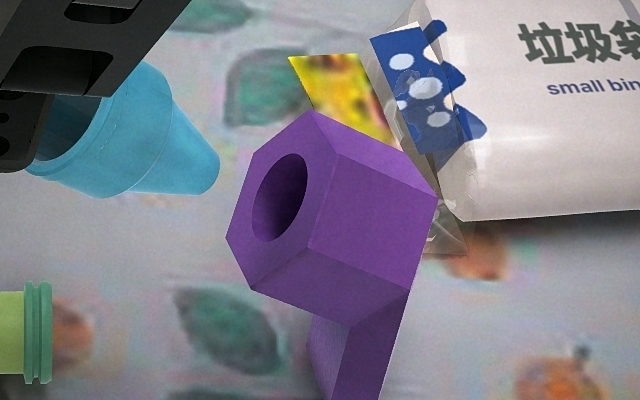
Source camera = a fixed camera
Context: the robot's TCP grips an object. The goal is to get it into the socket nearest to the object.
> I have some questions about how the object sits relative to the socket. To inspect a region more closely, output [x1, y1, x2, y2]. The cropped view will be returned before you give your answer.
[0, 0, 390, 390]
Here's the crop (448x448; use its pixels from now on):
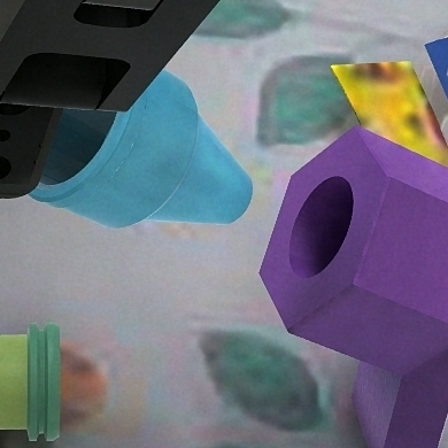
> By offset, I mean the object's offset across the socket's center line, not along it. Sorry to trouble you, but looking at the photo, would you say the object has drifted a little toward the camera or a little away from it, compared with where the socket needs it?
toward
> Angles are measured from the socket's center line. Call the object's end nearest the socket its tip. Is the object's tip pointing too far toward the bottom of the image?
Yes
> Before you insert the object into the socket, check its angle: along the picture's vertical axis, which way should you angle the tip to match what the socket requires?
Up
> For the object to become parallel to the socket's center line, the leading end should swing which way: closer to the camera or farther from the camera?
closer
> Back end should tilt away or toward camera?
away
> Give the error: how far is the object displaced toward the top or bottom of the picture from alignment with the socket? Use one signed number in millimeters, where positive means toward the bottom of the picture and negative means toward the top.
+2 mm
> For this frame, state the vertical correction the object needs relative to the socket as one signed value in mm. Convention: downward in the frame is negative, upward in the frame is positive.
+2 mm
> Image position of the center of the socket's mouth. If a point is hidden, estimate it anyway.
(320, 226)
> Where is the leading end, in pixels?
(235, 199)
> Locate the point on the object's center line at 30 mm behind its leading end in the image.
(122, 141)
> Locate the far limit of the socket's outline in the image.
(296, 217)
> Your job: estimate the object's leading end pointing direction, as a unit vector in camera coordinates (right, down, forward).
[0.66, 0.35, 0.67]
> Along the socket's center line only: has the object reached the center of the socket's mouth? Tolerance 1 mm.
no
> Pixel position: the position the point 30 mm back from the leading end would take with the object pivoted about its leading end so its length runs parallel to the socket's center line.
(104, 144)
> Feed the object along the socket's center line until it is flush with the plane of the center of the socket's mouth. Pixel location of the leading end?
(322, 236)
